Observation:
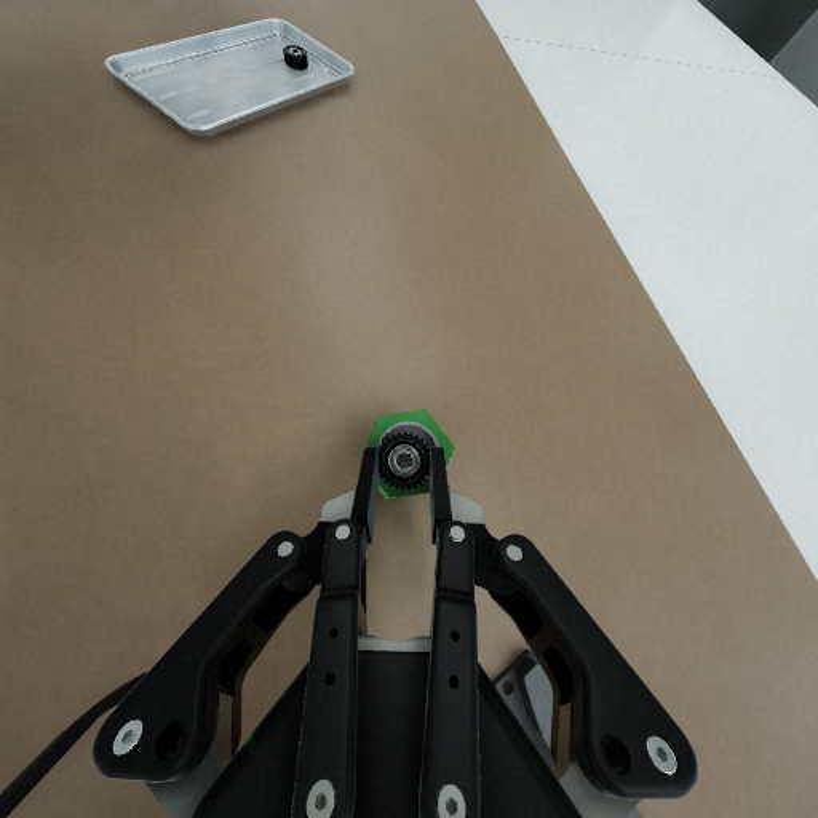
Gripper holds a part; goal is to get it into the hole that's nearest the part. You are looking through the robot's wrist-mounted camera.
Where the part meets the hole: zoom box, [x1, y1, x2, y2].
[310, 390, 470, 550]
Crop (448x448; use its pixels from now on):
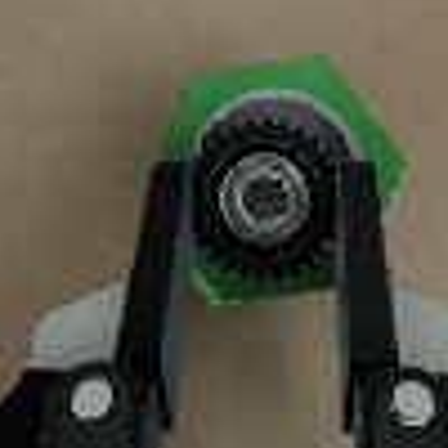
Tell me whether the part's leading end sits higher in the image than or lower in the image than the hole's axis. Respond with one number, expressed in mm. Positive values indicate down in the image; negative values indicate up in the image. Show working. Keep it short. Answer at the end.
Leading end at (266, 192), hole at (274, 178)
Gap along the axis ≈ 2.2 mm
Pushed straight in, it lands at (266, 191)
Its miss has a component of 13.0 px down in the image
Scale that way ≈ 5.33 px/mm
Offset = 13.0 / 5.33 = 2.4 mm
Answer: 2.4
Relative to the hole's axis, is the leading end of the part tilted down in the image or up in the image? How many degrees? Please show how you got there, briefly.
Leading end at (266, 192)
10 mm back along its center line: (264, 198)
If it were straight, that would be at (264, 198)
The difference has a component of 0.1 px down in the image
At about 5.79 px/mm, that's 0.1 / 5.79 = 0.0 mm
Its back end leans asin(0.0 / 10) = 0° that way
Answer: 0°
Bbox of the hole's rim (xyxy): [192, 96, 356, 261]
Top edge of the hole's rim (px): (274, 96)
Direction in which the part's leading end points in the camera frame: [0.02, 0.07, 1.00]
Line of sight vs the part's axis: 6°
